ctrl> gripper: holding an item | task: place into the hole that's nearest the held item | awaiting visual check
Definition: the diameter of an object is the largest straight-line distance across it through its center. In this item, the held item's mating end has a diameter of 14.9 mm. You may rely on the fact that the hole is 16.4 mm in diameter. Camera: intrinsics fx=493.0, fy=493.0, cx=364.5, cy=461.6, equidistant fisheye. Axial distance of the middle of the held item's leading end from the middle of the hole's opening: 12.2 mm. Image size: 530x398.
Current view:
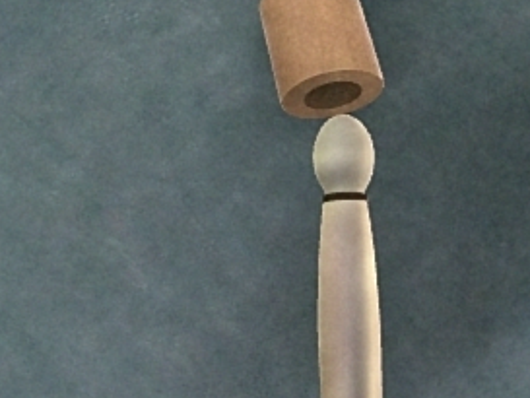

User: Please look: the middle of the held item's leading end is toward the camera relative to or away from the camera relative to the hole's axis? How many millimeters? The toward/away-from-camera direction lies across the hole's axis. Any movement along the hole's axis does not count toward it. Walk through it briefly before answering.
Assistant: Leading end at (342, 115), hole at (332, 95)
Gap along the axis ≈ 12.2 mm
Pushed straight in, it lands at (332, 77)
Its miss has a component of 18.1 px toward the camera
Scale that way ≈ 1.66 px/mm
Offset = 18.1 / 1.66 = 10.9 mm
Answer: Toward, 10.9 mm
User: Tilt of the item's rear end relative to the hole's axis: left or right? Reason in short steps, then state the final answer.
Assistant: Leading end at (342, 115)
50 mm back along its center line: (348, 304)
If it were straight, that would be at (386, 300)
The difference has a component of 39.3 px left
At about 4.04 px/mm, that's 39.3 / 4.04 = 9.7 mm
Its rear end leans asin(9.7 / 50) = 11° that way, so its leading end points right
Answer: Left
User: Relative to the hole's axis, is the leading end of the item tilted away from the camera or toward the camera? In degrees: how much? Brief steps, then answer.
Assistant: If it were straight, the item would be seen about 65° from end-on
It's seen about 74° from end-on
Its rear end leans 74 - 65 = 9° away from the camera, so its leading end points toward the camera
Answer: Toward, 9 deg
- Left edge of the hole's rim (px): (303, 102)
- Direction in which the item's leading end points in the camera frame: [-0.03, -0.91, -0.41]
